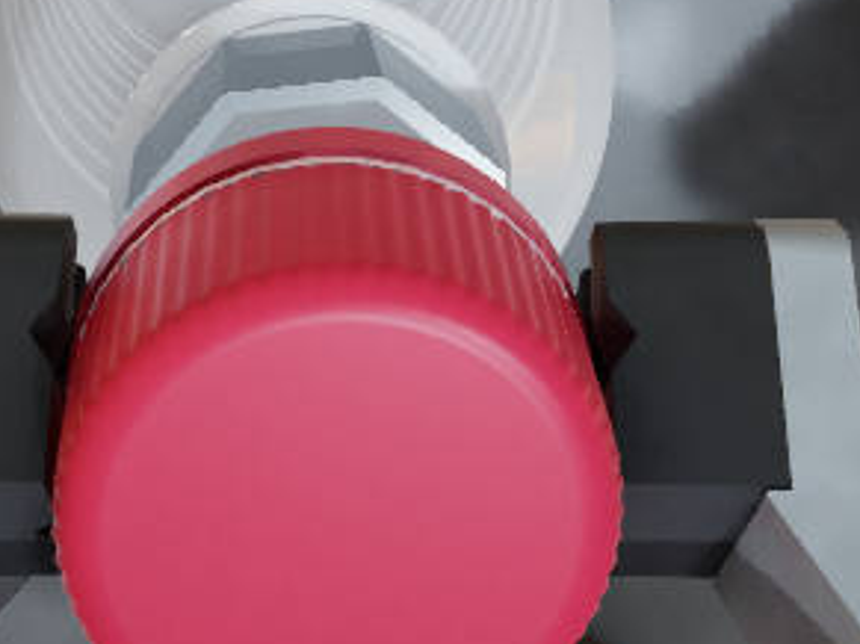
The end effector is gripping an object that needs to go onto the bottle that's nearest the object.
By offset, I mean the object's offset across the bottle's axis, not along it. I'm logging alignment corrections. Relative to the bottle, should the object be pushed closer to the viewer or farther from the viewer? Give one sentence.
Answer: It should be pushed closer to the viewer.
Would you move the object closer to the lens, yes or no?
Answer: Yes
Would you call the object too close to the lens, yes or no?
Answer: No
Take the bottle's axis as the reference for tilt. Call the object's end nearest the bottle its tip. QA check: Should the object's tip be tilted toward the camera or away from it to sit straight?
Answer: The tip should be tilted 5° away from the camera.
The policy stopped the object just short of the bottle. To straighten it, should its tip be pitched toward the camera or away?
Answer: Its tip should be pitched away from the camera.
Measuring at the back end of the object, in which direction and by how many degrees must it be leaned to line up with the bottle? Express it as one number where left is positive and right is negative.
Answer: -2°
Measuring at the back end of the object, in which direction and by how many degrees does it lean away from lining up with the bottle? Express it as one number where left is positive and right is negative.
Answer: +2°
